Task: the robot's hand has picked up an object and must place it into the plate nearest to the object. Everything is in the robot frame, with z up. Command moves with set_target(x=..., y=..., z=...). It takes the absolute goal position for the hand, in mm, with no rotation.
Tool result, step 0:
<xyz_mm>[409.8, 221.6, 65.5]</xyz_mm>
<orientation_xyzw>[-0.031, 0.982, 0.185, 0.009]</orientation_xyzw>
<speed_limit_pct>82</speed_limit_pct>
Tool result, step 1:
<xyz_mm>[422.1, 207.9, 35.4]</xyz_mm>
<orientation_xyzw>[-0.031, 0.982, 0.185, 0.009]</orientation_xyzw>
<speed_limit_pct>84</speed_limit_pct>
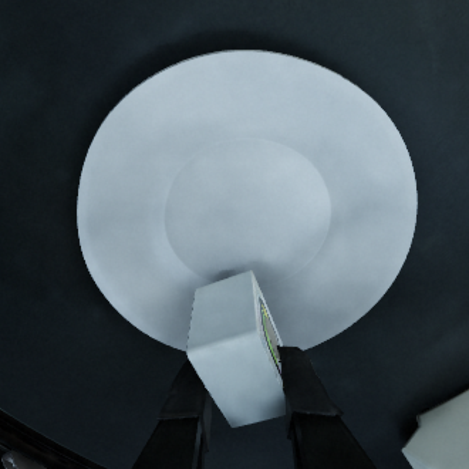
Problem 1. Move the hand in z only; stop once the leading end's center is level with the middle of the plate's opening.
set_target(x=422.1, y=207.9, z=32.2)
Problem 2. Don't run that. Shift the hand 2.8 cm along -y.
set_target(x=422.1, y=179.9, z=35.4)
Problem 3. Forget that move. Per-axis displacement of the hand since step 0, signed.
[12.3, -13.7, -30.1]
